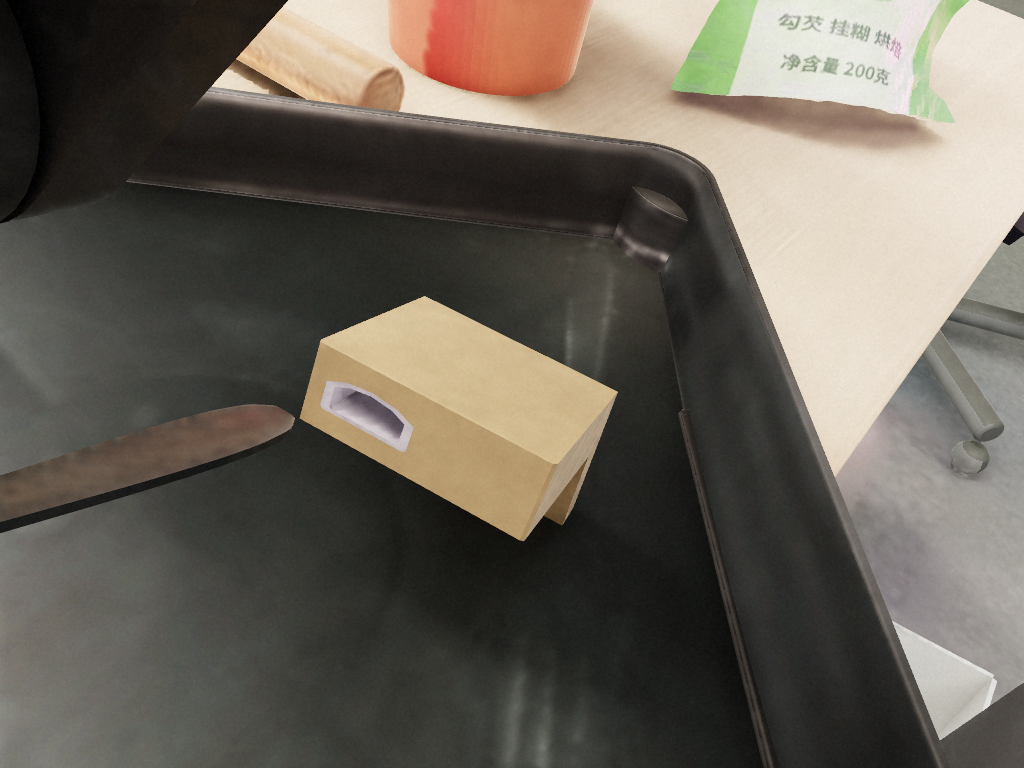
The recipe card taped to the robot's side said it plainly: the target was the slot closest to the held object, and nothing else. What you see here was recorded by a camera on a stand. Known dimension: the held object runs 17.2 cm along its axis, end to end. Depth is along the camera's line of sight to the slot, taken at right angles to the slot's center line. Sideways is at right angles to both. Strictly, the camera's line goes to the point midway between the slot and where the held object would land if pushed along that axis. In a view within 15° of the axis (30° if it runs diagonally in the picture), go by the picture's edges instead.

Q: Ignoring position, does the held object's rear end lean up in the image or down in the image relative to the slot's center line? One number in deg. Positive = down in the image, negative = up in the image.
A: -6

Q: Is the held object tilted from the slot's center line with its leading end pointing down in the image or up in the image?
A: down

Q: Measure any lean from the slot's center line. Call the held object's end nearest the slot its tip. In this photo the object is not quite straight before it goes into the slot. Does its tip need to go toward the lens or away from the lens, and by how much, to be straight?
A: Toward the lens, 8°

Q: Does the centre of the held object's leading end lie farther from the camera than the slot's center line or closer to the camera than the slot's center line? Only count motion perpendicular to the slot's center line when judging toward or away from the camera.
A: farther

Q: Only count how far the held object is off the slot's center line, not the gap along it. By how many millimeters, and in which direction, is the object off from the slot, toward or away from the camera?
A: 8 mm away from the camera

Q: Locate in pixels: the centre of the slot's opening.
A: (367, 411)

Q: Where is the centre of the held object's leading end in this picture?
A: (282, 414)

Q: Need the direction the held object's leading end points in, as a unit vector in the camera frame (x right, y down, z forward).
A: [0.30, -0.13, 0.95]

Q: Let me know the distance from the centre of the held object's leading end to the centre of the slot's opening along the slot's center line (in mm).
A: 10 mm

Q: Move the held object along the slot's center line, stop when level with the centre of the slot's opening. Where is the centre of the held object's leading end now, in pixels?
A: (317, 396)
